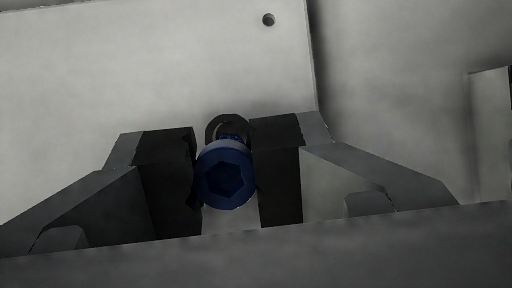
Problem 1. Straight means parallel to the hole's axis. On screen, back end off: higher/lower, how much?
Lower, 9°
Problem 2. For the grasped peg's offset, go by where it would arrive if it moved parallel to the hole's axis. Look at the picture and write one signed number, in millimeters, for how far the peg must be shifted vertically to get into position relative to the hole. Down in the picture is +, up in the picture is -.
-2 mm
